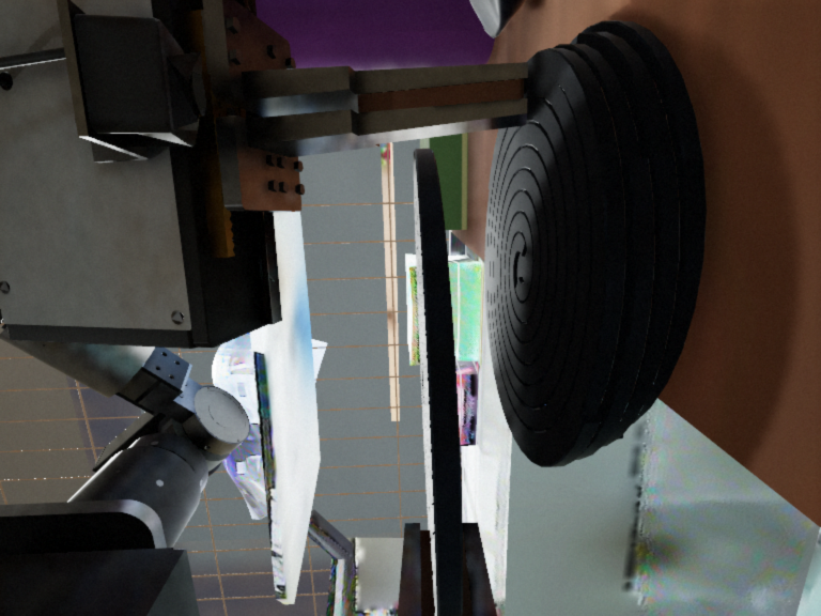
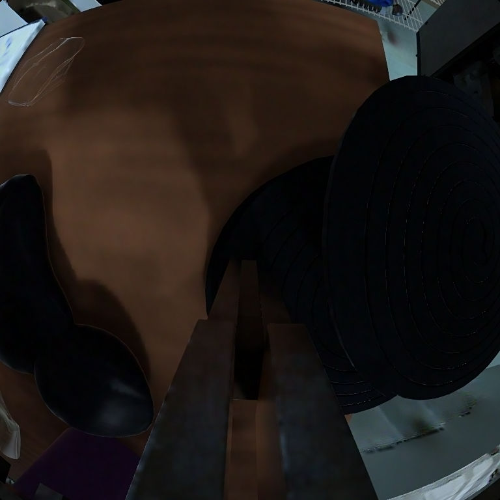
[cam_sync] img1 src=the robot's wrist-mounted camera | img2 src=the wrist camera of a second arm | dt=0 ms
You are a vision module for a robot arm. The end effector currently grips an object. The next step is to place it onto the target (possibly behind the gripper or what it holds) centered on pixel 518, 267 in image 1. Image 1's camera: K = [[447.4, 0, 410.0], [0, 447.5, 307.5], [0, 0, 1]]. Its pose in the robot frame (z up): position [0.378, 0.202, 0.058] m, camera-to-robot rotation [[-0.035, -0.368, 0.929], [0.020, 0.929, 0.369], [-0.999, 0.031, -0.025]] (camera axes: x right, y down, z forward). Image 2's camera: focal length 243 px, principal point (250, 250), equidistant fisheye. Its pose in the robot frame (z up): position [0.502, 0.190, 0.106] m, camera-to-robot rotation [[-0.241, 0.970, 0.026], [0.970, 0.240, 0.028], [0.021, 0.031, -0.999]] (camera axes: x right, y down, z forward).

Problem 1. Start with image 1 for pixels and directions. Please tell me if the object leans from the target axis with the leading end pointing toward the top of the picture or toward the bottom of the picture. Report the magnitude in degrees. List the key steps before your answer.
Leading end at (437, 382)
10 mm back along its center line: (400, 383)
If it were straight, that would be at (400, 383)
The difference has a component of 0.4 px toward the bottom of the picture
At about 3.73 px/mm, that's 0.4 / 3.73 = 0.1 mm
Its back end leans asin(0.1 / 10) = 1° that way, so its leading end points toward the top of the picture
So: Up, 1 deg
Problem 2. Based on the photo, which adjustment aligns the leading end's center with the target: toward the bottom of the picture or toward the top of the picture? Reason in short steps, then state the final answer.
Leading end at (437, 382), target at (518, 267)
Gap along the axis ≈ 28.2 mm
Pushed straight on, it lands at (541, 378)
Its miss has a component of 111.5 px toward the bottom of the picture
Scale that way ≈ 3.42 px/mm
Offset = 111.5 / 3.42 = 32.6 mm
So: Up
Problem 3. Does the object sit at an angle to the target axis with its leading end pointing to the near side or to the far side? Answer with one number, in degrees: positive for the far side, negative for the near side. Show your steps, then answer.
Leading end at (437, 382)
10 mm back along its center line: (400, 383)
If it were straight, that would be at (400, 383)
The difference has a component of 0.2 px to the far side
At about 0.5 px/mm, that's 0.2 / 0.5 = 0.4 mm
Its back end leans asin(0.4 / 10) = 2° that way, so its leading end points to the near side
So: -2
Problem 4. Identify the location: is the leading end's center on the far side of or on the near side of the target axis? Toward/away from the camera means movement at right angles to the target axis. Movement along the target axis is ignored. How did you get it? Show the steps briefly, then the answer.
Image 1: leading end at (437, 382), target at (518, 267)
Image 2: leading end at (471, 241), target at (367, 299)
Let g be the gap along the axis, d the offset away from image 1's camera, and s the offset downward in image 1
s ≈ 32.6 mm
In image 1 it looks 21.5 mm out along the axis: 0.97 g + 0.26 d - 0.03 s = 21.5
In image 2 it looks -33.7 mm across the axis (down is positive): 0.82 d - 0.57 s = -33.7
Solving: g = 28.1 mm, d = -18.4 mm
So: Near side
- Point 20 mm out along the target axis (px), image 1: (455, 269)
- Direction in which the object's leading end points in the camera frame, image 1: [1.00, -0.04, -0.01]
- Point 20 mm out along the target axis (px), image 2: (395, 312)
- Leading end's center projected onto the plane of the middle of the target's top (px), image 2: (423, 241)
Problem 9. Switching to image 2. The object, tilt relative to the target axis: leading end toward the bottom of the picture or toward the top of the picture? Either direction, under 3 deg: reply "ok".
ok
